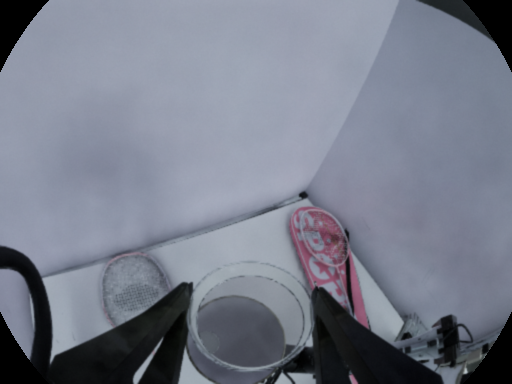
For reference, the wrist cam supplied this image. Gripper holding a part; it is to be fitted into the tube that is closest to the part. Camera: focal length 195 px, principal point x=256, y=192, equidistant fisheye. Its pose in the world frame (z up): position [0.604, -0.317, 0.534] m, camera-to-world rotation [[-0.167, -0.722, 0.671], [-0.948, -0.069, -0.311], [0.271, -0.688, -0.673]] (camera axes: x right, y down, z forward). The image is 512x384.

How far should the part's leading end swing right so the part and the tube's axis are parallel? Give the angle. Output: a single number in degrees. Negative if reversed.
-14
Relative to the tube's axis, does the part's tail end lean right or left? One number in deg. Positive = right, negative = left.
-14
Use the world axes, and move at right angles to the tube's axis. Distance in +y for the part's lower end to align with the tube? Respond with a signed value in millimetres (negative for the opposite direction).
+5.4
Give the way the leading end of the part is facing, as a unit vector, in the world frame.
[-0.25, -0.20, -0.95]
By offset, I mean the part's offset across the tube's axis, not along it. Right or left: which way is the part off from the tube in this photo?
It's off to the right.
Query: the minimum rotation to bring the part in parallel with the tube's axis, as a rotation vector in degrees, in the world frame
[11, -15, 0]
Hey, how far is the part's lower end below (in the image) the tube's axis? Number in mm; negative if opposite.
-13.5
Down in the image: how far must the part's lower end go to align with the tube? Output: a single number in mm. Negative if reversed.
+13.5
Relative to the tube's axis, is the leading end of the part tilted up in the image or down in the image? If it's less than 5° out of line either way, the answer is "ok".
down
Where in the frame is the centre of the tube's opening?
x=237, y=341
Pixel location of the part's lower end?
x=250, y=318
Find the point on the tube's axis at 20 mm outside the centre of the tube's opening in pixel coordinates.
x=244, y=340
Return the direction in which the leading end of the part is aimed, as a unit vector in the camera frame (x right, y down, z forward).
[-0.03, 0.85, 0.53]
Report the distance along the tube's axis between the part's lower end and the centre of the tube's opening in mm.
Hard to tell when looking along the axis: roughly 11 to 25 mm. A side view would help.
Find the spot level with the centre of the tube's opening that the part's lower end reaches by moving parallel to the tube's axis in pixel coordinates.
x=242, y=322
